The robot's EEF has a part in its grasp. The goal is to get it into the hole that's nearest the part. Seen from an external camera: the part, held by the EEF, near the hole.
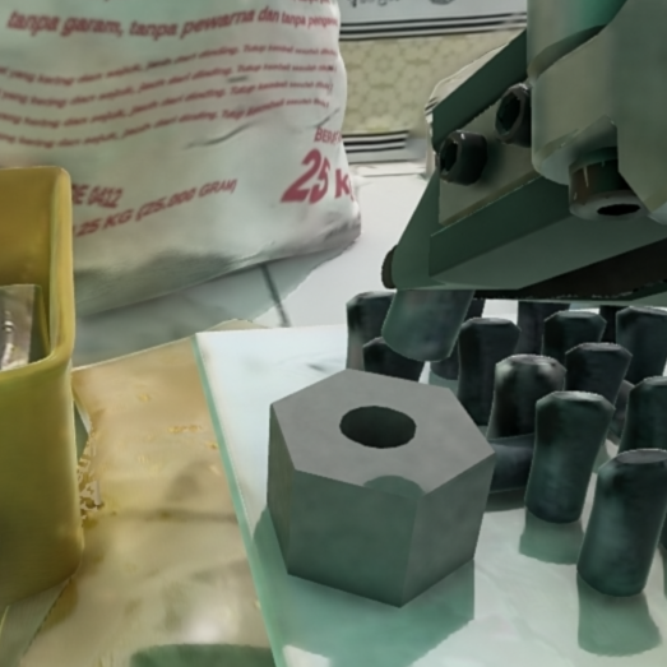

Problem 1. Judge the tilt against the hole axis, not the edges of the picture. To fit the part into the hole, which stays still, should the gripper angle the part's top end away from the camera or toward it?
Angle the top end 5 degrees toward the camera.
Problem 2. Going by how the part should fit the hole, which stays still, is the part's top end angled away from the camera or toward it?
The top end is angled 5 degrees away from the camera.
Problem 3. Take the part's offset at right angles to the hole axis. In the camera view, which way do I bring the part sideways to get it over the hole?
To the left
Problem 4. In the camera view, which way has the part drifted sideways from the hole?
To the right
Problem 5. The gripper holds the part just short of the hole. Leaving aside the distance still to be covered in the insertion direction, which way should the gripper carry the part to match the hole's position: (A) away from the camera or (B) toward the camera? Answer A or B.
A
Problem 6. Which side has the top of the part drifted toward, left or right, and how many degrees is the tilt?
Right, 12°
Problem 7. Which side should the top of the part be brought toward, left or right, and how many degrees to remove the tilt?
Left, 12°
